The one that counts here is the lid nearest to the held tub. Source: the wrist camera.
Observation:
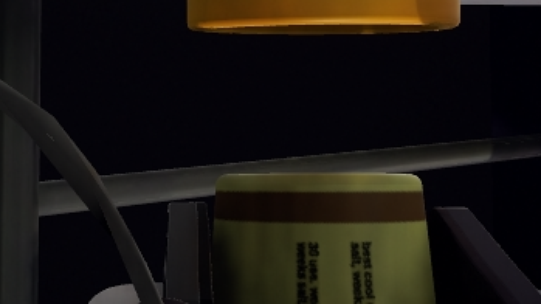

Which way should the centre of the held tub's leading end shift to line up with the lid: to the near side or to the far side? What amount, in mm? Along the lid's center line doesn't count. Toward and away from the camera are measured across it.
Unclear from this view: somewhere between 3.0 mm to the near side and 25.0 mm to the far side. I'd look again from closer, or from another side.
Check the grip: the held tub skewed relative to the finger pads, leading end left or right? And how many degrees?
Left, 0.8°
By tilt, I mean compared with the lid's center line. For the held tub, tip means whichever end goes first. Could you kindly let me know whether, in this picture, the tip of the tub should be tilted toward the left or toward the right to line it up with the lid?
The tip should be tilted toward the right.
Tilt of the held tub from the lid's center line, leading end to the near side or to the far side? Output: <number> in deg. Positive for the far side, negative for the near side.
7.3
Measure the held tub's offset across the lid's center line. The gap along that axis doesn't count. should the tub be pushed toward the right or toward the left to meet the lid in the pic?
toward the right
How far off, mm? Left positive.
0.8 mm
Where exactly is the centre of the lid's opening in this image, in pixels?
(319, 28)
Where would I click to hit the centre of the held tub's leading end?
(316, 173)
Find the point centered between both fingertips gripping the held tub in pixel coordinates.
(312, 245)
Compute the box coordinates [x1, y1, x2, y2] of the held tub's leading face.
[216, 172, 420, 175]
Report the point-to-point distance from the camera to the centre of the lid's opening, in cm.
16.9 cm
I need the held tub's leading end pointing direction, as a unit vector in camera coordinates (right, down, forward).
[0.00, -0.98, 0.18]
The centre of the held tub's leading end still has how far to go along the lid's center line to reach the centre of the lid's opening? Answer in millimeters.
27.2 mm
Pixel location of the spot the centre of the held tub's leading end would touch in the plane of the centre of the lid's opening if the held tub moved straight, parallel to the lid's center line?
(315, 28)
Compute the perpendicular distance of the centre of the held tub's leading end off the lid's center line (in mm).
2.2 mm
